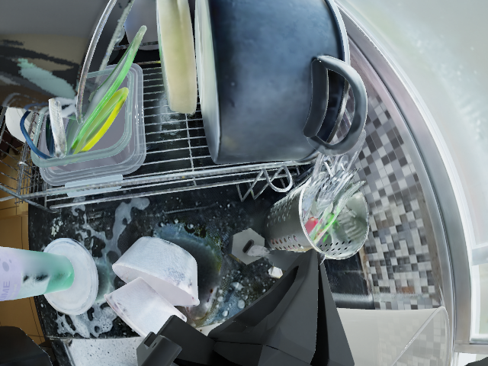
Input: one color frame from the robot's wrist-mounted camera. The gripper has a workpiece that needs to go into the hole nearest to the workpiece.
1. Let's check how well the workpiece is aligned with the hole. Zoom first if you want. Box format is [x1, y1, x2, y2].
[210, 180, 310, 280]
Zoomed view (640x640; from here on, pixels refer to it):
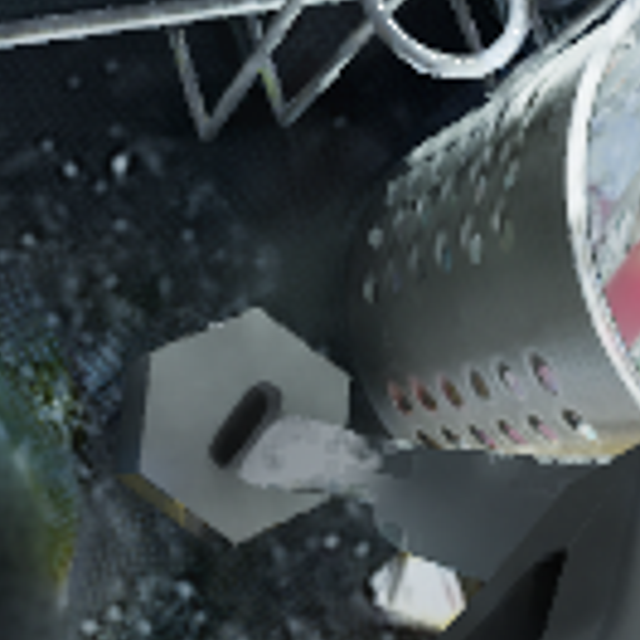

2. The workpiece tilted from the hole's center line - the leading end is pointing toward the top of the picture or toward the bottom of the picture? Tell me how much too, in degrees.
up, 4°

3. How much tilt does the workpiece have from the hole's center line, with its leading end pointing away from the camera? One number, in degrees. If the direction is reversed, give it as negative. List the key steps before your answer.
If it were straight, the workpiece would be seen about 16° from end-on
It's seen about 11° from end-on
Its tail end leans 16 - 11 = 5° nearer to the camera, so its leading end points further from the camera
Answer: 5

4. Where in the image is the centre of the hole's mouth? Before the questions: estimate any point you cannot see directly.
[246, 424]

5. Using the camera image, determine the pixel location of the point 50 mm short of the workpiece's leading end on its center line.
[308, 459]

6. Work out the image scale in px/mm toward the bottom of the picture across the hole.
4.3

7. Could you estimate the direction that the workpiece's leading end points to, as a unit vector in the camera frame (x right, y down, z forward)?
[-0.16, 0.25, 0.95]

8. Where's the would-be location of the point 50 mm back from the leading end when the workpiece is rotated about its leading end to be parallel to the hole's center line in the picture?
[329, 435]

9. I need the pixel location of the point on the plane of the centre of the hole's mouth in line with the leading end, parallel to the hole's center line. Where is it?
[255, 447]
